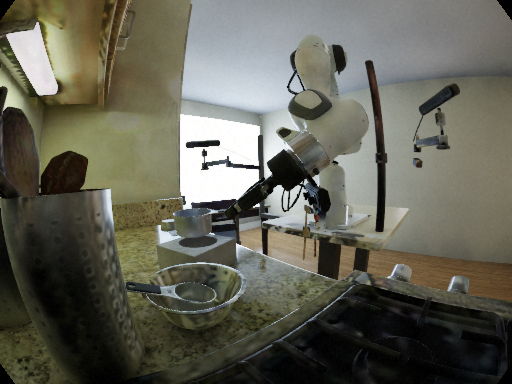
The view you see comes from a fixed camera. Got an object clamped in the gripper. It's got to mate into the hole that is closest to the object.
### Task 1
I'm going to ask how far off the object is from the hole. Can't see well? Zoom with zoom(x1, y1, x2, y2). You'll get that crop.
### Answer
zoom(140, 190, 240, 290)
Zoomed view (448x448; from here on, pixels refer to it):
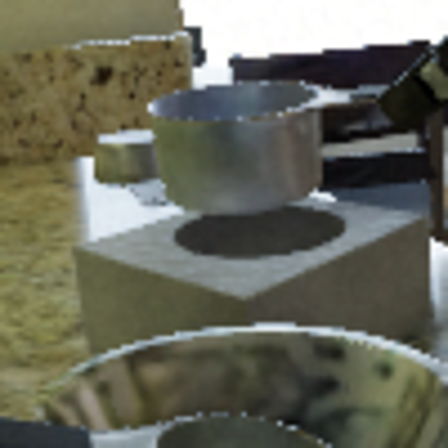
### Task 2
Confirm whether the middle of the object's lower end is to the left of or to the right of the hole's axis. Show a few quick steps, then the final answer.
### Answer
Lower end at [243, 189], hole at [259, 229]
Gap along the axis ≈ 13.6 mm
Pushed straight in, it lands at [245, 215]
Its miss has a component of 12.8 px left
Scale that way ≈ 2.02 px/mm
Offset = 12.8 / 2.02 = 6.3 mm
Answer: left
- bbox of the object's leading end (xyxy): [165, 166, 321, 216]
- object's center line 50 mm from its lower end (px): [233, 91]
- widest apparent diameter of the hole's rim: 174 px
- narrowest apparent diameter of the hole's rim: 52 px
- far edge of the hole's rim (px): [257, 206]
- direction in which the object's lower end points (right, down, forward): [0.04, 0.99, 0.13]
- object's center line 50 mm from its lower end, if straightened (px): [236, 90]
